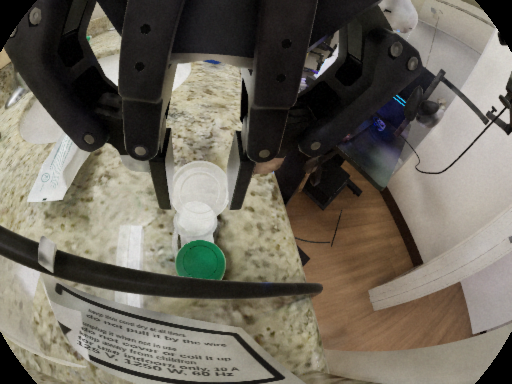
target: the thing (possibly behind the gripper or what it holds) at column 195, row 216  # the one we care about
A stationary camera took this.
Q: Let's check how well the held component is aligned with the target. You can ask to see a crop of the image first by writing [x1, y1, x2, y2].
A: [120, 120, 260, 260]
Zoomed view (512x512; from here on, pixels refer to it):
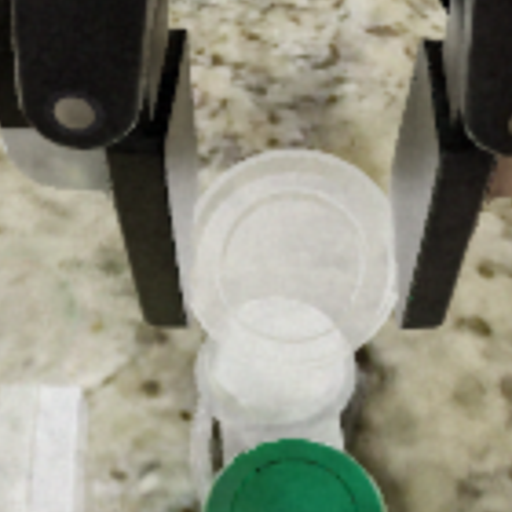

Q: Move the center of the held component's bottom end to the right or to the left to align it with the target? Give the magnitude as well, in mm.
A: Left, 2.5 mm

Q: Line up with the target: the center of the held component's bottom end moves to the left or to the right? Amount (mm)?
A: Left, 2.5 mm

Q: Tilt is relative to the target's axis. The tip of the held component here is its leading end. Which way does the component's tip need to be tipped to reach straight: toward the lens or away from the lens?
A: Toward the lens, by 21°.

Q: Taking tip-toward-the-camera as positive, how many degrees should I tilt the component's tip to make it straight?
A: 21 degrees

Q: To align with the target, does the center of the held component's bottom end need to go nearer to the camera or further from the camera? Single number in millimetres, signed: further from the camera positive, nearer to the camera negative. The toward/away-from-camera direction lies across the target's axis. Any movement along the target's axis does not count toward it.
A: +5.0

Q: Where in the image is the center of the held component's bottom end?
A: (292, 267)

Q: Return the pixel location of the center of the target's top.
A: (275, 351)

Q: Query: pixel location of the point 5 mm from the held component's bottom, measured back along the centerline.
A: (293, 258)

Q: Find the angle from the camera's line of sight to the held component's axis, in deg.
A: 15°

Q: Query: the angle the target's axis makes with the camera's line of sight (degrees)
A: 29°

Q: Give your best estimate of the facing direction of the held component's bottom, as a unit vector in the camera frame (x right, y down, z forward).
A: [-0.29, 0.26, 0.92]

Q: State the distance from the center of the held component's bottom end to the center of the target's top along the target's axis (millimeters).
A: 34.5 mm

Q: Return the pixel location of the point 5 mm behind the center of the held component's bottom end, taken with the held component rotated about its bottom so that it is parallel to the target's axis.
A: (293, 247)

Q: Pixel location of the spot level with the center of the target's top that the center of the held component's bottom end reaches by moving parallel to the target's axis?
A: (288, 375)
